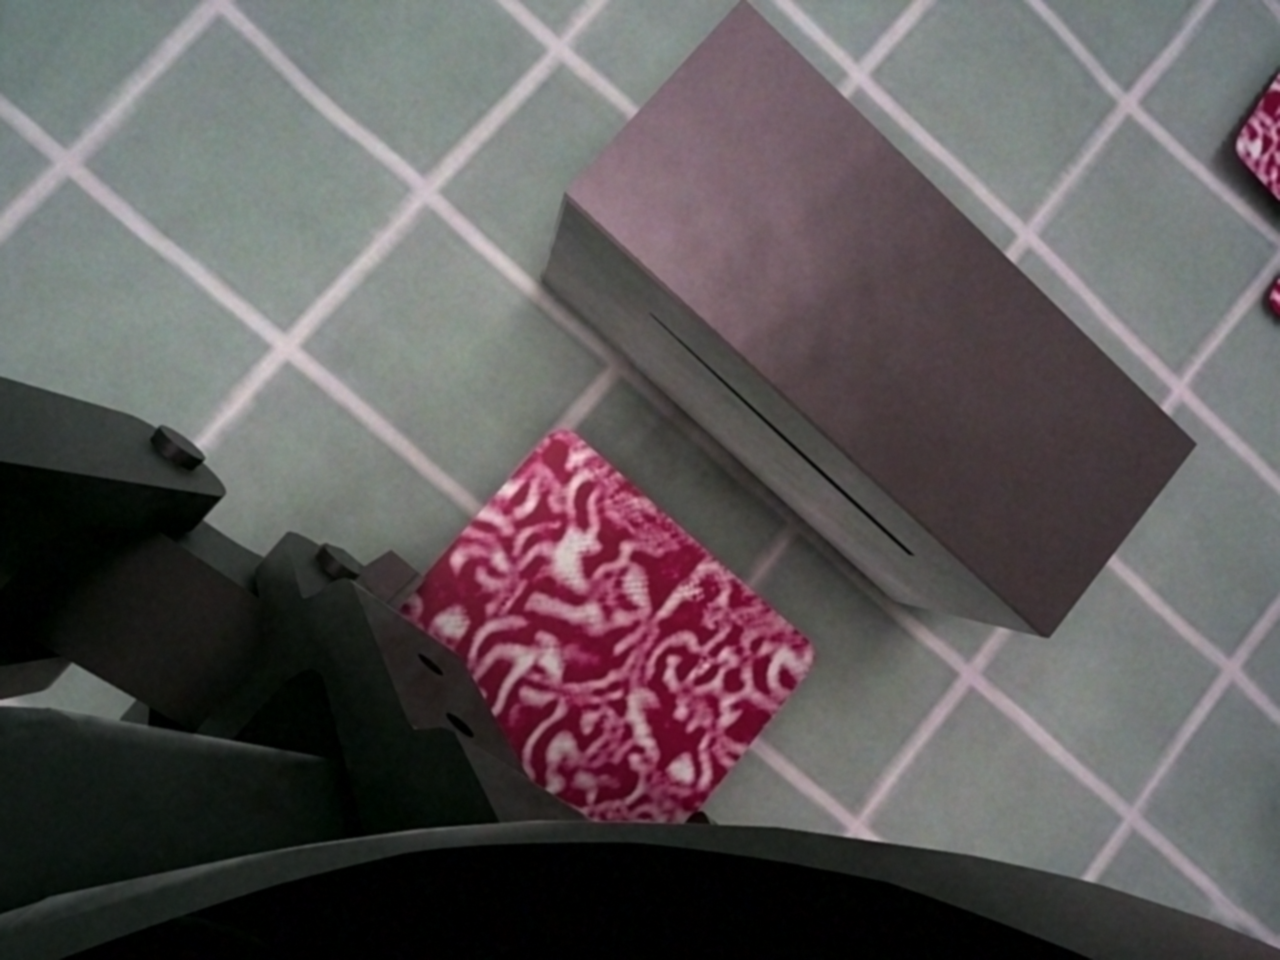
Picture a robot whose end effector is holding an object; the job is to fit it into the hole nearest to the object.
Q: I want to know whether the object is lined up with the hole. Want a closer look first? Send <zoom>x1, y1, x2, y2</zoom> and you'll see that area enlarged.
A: <zoom>560, 240, 1210, 890</zoom>
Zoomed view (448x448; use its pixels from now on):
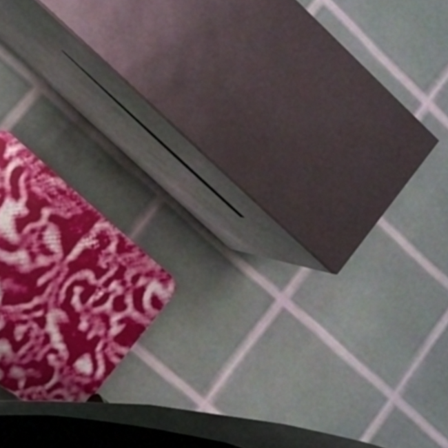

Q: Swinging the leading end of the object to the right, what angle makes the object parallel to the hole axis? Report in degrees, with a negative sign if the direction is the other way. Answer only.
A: 0

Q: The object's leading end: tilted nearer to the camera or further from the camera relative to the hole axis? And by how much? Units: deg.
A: further, 2°

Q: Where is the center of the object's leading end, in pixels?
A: (92, 206)

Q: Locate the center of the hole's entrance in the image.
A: (153, 136)

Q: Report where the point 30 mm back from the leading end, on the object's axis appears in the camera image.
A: (7, 308)

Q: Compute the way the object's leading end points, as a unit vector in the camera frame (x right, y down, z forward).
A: [0.64, -0.75, 0.16]

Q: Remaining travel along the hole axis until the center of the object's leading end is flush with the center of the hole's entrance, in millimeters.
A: 21.5 mm

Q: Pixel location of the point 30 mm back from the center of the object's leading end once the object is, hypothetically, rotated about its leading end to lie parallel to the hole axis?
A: (7, 307)

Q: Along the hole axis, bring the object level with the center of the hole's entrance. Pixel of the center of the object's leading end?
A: (151, 136)

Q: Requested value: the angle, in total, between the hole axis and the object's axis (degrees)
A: 2°
